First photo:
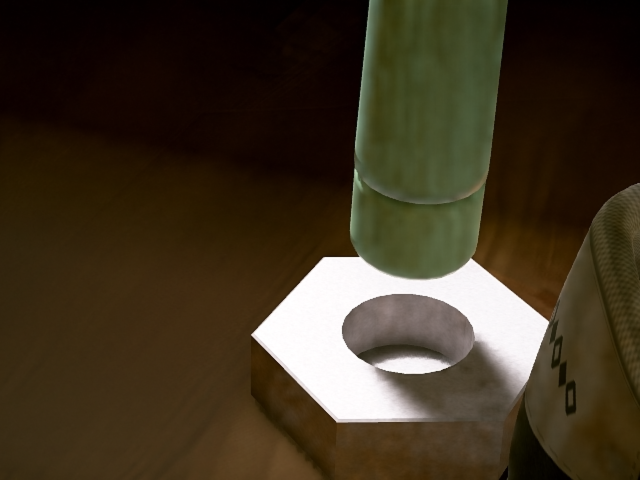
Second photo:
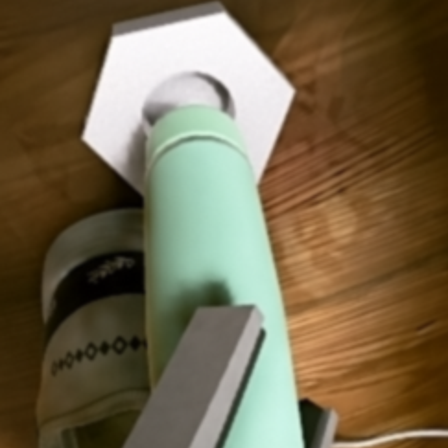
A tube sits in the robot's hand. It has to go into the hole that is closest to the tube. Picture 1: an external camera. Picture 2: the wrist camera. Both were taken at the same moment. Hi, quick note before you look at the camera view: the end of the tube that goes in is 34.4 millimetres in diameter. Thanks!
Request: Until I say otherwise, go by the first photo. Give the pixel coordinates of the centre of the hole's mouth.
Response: (408, 332)
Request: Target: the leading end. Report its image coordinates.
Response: (412, 243)
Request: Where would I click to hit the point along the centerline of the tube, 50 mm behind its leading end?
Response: (429, 87)
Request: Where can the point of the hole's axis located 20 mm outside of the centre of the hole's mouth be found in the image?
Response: (412, 274)
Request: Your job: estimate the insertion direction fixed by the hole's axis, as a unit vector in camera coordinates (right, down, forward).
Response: [-0.03, 0.83, 0.56]
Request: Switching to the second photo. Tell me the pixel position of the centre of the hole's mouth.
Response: (188, 115)
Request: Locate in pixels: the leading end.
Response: (194, 146)
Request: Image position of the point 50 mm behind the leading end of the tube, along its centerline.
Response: (204, 225)
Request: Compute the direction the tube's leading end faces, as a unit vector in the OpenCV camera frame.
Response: [-0.04, -0.38, 0.92]
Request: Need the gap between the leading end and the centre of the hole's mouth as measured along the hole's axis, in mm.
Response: 30.3 mm
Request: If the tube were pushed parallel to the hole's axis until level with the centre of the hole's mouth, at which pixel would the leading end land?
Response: (188, 115)
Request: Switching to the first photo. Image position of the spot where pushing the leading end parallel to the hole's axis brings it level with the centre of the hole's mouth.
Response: (406, 332)
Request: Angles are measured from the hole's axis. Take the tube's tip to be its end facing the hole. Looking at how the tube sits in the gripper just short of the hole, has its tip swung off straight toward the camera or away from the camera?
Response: Its tip has swung 4° away from the camera.
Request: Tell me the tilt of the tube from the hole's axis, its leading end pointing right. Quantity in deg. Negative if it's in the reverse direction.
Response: -2
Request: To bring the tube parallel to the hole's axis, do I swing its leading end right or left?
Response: right
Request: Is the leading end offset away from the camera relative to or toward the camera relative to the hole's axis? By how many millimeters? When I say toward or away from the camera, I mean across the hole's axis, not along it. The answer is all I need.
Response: toward, 0.1 mm
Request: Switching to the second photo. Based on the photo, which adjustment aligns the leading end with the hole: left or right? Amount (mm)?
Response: right, 0.2 mm
